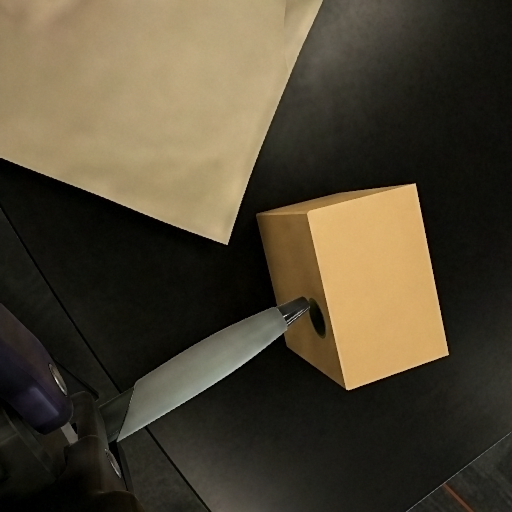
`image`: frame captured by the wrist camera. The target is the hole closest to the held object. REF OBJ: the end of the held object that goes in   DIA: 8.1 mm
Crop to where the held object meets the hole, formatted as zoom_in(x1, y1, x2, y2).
zoom_in(170, 190, 350, 370)
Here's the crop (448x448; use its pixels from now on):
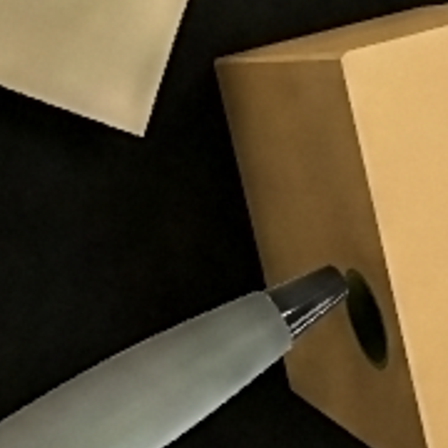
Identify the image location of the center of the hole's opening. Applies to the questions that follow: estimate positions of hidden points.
(365, 319)
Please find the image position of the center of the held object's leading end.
(339, 279)
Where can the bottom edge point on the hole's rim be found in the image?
(379, 363)
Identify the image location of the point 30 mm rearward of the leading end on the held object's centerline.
(95, 427)
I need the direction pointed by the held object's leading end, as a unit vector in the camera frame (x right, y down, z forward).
[0.84, -0.47, 0.27]
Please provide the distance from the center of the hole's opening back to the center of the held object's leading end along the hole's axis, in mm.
2.8 mm
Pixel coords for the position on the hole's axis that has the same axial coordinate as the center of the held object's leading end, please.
(342, 326)
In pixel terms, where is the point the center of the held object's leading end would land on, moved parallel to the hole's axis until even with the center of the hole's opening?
(363, 272)
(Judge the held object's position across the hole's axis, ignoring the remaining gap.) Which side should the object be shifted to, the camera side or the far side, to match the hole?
The far side, 4.1 mm.
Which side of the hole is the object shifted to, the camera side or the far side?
The camera side, 4.1 mm.
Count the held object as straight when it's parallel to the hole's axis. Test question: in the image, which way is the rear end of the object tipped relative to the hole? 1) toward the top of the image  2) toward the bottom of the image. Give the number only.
2
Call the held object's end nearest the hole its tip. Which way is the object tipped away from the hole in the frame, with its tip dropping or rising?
rising
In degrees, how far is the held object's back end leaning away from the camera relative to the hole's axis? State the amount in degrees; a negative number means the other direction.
-1
